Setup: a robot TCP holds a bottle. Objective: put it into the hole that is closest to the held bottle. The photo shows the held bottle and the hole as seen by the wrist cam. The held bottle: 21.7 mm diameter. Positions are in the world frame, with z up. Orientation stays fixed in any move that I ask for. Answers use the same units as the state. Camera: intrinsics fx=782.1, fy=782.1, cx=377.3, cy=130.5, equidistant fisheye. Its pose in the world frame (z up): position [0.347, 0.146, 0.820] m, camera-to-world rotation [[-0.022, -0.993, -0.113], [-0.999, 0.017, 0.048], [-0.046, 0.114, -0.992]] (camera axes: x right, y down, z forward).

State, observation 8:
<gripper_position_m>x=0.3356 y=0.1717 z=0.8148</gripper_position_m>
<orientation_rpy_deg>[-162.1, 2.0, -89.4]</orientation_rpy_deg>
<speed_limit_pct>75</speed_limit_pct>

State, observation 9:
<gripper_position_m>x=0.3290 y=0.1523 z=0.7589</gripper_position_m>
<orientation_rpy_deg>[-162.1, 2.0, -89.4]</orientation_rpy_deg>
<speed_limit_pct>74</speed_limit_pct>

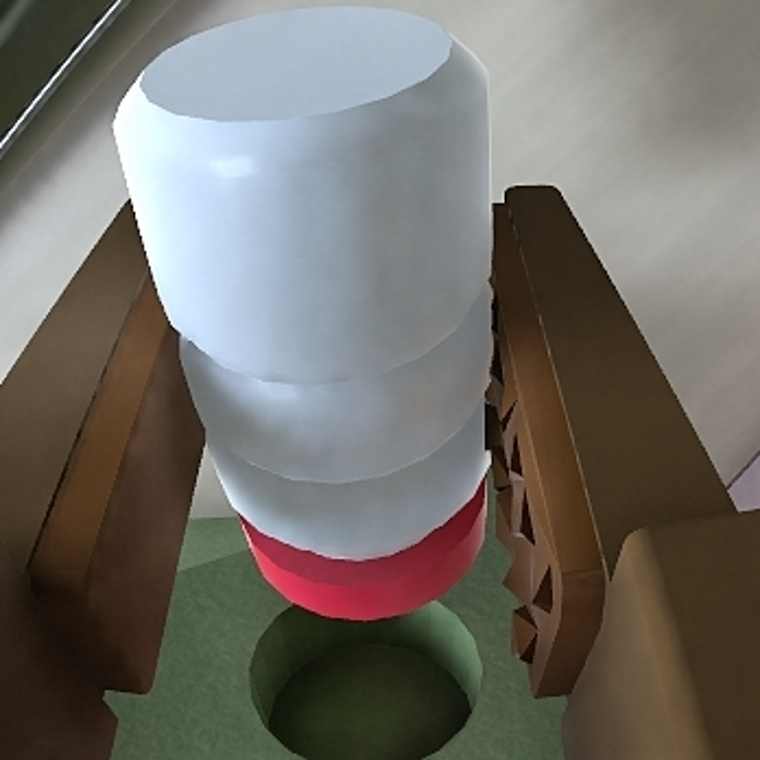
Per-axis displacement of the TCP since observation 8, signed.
x=-0.0066 y=-0.0194 z=-0.0559

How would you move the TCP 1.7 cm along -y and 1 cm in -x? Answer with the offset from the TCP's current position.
x=-0.0100 y=-0.0170 z=0.0000
